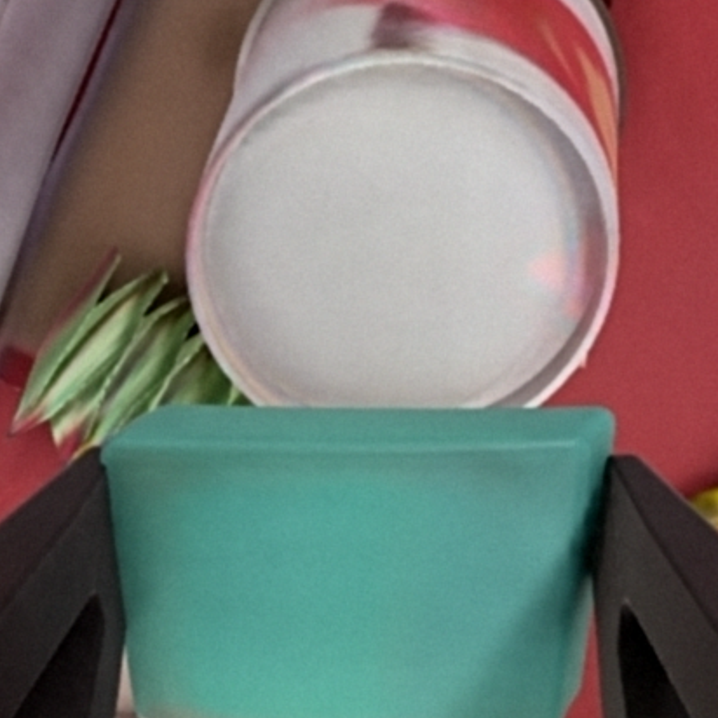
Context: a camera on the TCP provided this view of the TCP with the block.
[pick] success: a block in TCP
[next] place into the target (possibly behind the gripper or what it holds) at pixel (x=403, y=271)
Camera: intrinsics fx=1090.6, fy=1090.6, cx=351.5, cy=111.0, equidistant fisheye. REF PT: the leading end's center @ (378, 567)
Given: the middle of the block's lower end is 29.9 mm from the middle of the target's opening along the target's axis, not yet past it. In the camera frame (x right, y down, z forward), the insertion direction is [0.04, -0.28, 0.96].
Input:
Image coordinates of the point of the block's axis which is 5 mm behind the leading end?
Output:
(377, 597)
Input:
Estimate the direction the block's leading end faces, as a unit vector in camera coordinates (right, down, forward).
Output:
[0.03, -0.25, 0.97]
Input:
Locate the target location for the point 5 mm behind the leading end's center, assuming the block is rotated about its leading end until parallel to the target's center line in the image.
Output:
(377, 598)
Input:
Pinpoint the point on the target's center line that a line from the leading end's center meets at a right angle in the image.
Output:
(405, 401)
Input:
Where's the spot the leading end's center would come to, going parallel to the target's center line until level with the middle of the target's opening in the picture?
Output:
(382, 418)
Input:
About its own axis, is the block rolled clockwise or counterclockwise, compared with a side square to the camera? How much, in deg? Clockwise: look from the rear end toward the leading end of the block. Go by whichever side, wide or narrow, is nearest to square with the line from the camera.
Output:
1 deg counterclockwise
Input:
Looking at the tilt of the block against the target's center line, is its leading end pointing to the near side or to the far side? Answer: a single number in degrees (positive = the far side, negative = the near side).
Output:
+2
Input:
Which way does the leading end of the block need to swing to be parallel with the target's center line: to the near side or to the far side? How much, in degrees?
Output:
2 deg to the near side
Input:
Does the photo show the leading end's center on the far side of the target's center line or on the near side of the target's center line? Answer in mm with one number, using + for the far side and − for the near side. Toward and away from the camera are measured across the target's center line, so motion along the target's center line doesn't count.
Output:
+21.0
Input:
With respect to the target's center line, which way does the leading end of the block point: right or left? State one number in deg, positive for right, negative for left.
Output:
0
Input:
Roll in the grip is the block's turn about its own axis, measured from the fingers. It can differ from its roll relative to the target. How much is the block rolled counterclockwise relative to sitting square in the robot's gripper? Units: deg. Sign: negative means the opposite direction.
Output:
+1
